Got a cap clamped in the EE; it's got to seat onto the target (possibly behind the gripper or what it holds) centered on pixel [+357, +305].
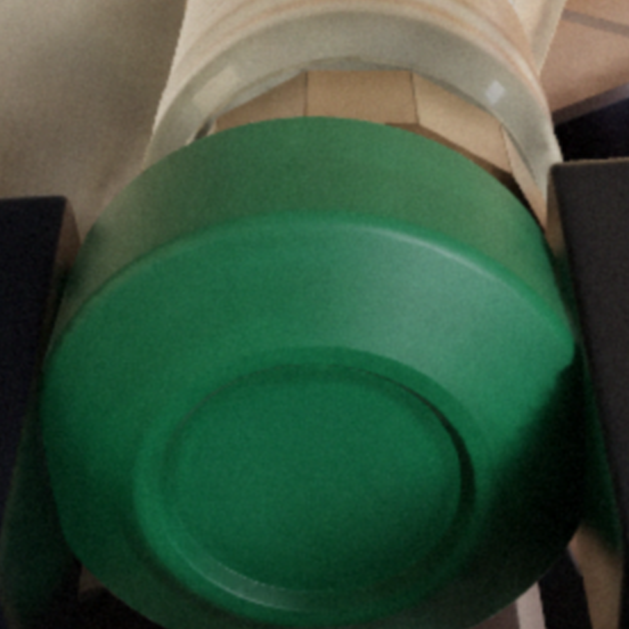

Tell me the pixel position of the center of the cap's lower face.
[314, 337]
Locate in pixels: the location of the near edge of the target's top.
[356, 118]
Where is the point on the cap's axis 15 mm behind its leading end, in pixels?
[314, 460]
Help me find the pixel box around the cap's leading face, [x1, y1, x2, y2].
[64, 113, 568, 529]
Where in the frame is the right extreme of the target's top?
[563, 304]
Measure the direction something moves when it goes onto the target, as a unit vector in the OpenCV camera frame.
[0.04, -0.40, 0.92]
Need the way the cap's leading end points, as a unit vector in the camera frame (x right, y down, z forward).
[0.03, -0.46, 0.89]
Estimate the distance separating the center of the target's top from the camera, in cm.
13.1 cm
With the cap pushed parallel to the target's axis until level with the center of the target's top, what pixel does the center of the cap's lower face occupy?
[314, 287]
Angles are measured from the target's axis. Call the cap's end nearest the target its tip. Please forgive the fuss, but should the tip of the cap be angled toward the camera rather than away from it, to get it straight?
No
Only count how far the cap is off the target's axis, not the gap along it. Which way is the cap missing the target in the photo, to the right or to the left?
It's missing it to the left.
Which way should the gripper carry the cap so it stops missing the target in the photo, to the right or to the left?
It should carry it to the right.
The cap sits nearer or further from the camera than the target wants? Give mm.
Nearer, 2 mm.
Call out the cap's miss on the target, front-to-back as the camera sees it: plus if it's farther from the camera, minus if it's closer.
-2 mm
